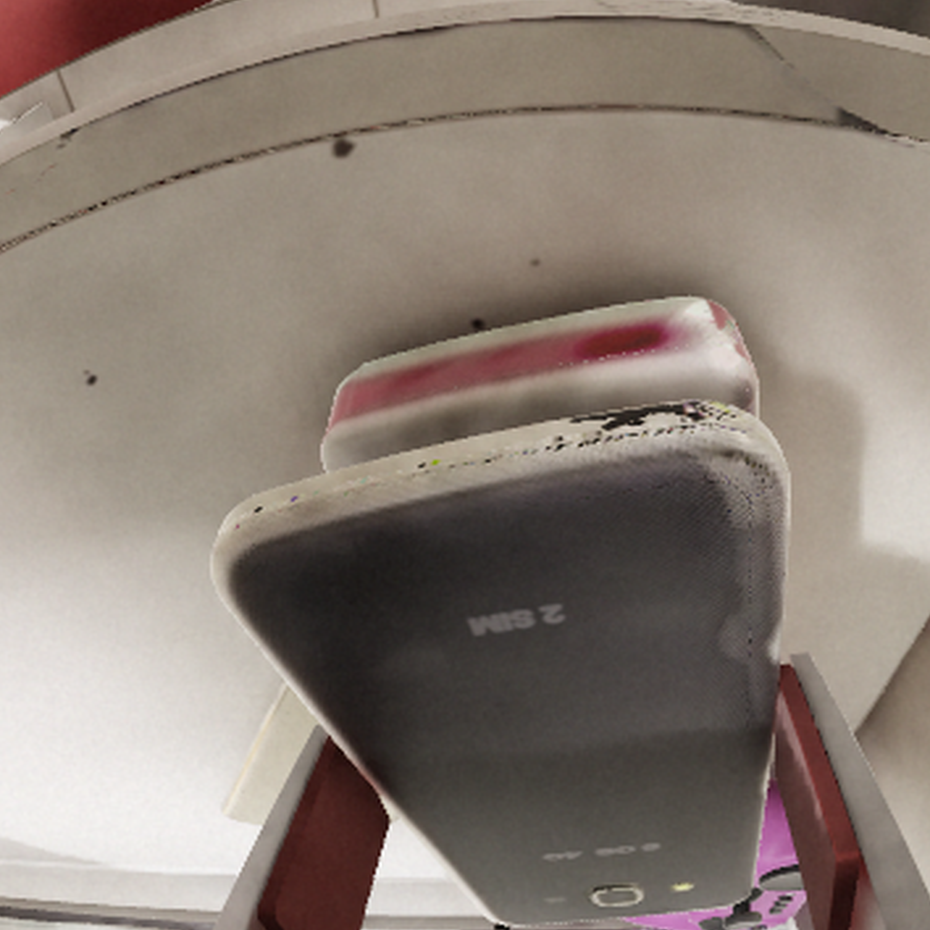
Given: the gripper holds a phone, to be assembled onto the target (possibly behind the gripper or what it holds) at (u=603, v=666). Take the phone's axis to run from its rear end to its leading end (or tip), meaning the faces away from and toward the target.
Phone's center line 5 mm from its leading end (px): (575, 782)
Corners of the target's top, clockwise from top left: (325, 465), (743, 386), (741, 775), (537, 795)
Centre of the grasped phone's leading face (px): (574, 759)
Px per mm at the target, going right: 4.3
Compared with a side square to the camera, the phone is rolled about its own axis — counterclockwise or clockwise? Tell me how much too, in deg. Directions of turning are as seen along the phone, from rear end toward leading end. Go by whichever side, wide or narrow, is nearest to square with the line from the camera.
8.8° counterclockwise
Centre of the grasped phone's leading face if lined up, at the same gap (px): (609, 795)
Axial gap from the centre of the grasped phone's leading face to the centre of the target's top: 32.0 mm
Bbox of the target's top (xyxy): [325, 386, 743, 795]
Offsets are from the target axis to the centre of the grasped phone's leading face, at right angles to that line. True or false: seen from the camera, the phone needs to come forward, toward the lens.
False
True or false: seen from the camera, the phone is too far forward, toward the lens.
True
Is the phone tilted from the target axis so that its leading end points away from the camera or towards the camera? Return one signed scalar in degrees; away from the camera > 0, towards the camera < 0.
6.2
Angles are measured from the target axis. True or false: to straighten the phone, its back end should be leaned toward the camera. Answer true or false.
false
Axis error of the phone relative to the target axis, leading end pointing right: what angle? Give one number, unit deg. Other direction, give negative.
-0.7
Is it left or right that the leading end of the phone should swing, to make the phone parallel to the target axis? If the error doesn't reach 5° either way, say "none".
none
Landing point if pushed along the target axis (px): (569, 620)
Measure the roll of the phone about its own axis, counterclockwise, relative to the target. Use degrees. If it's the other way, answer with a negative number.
-1.0
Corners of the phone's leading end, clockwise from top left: (194, 508), (779, 385), (749, 877), (493, 902)
